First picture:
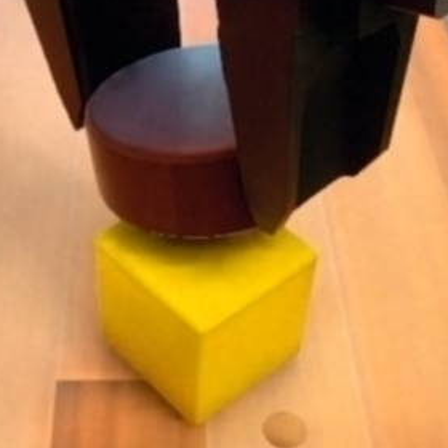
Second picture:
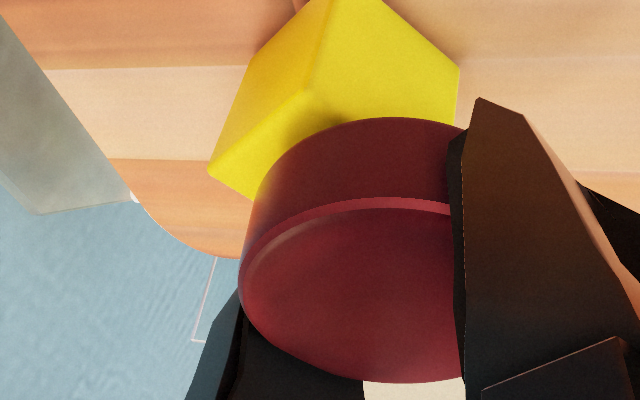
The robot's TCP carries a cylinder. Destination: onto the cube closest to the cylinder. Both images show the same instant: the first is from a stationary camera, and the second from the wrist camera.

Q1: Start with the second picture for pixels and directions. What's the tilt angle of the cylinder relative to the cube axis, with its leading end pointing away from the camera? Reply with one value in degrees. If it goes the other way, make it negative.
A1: 10
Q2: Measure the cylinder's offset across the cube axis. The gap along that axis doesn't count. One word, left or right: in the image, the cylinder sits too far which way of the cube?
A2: right
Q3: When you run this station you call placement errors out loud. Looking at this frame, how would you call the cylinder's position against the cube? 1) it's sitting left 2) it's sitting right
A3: 2
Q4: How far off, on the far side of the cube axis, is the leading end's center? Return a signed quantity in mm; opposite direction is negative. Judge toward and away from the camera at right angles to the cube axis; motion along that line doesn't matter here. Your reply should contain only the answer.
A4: -2
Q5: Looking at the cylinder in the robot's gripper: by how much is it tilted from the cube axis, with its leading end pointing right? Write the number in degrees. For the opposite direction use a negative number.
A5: -6
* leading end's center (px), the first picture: (211, 173)
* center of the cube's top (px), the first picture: (205, 242)
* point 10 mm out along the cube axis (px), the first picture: (207, 201)
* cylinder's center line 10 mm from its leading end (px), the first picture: (206, 126)
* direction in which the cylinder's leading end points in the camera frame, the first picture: [0.14, 0.77, 0.62]
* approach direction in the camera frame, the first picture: [0.01, 0.69, 0.73]
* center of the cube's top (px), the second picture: (319, 183)
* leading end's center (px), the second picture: (391, 221)
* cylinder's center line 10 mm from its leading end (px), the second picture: (390, 273)
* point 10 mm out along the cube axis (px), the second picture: (305, 235)
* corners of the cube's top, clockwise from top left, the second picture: (201, 172), (303, 90), (448, 195), (330, 250)
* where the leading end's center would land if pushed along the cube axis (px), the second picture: (396, 192)
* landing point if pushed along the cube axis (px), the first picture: (210, 196)
